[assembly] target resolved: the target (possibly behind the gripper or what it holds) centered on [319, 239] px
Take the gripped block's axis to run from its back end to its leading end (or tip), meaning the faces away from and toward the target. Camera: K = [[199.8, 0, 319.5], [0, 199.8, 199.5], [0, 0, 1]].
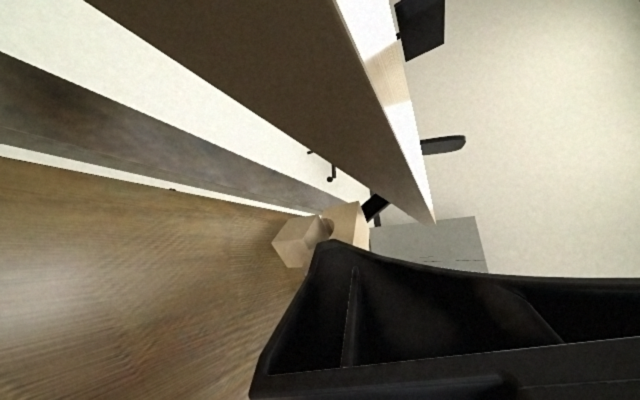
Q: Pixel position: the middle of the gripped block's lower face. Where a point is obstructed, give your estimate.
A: [322, 248]
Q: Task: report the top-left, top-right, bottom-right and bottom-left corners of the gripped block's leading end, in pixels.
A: [324, 208], [336, 234], [320, 301], [300, 269]
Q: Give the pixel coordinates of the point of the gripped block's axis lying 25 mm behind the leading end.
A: [356, 243]
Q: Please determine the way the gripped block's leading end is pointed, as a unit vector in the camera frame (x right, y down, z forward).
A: [-0.89, 0.22, 0.39]
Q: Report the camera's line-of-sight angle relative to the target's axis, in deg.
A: 59°
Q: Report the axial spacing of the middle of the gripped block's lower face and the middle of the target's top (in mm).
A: 4.5 mm
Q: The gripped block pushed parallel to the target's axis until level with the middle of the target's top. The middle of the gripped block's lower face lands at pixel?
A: [317, 248]
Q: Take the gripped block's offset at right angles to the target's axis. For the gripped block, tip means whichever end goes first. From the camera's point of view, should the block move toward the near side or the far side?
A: Toward the far side.
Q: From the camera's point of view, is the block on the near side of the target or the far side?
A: The near side.
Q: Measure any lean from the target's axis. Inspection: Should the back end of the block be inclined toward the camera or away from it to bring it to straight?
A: The back end should be inclined 5° toward the camera.
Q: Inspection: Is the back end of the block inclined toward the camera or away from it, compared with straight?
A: The back end is inclined 5° away from the camera.
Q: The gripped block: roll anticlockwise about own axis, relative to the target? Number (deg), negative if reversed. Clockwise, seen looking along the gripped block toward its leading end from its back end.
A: 1
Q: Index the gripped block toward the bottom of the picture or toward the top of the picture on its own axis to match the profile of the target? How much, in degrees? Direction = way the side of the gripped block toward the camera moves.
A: up, 1°
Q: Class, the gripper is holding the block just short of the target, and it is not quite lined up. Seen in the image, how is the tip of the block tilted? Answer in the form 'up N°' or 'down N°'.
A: down 3°
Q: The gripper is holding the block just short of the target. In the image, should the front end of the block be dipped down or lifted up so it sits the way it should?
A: up
